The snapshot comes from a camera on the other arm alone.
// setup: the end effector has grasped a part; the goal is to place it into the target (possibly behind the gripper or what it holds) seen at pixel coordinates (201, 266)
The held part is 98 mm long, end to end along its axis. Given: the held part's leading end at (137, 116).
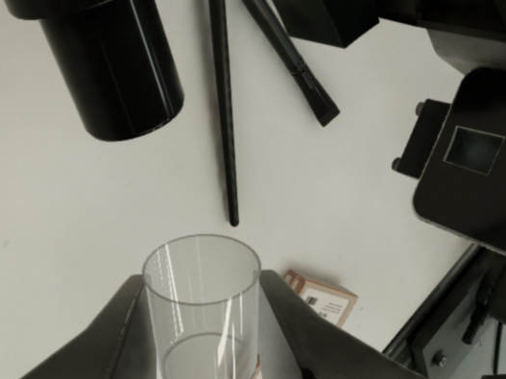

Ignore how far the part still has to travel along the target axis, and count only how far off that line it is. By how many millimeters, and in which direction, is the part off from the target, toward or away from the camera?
5.7 mm toward the camera
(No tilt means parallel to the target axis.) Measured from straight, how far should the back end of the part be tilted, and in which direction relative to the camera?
3°, away from the camera
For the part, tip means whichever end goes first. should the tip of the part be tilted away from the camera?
no
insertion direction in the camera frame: [0.04, 0.83, 0.55]
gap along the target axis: 33.8 mm
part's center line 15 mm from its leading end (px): (102, 24)
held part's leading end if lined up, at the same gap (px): (190, 98)
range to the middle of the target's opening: 12.8 cm
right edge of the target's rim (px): (258, 261)
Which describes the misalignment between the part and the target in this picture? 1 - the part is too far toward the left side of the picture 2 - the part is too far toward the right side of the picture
1
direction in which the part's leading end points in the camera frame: [0.26, 0.77, 0.59]
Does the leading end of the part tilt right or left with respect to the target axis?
right
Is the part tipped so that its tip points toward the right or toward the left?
Its tip points toward the right.
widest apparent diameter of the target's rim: 113 px
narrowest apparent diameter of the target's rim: 67 px
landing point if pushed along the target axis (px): (157, 289)
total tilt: 13°
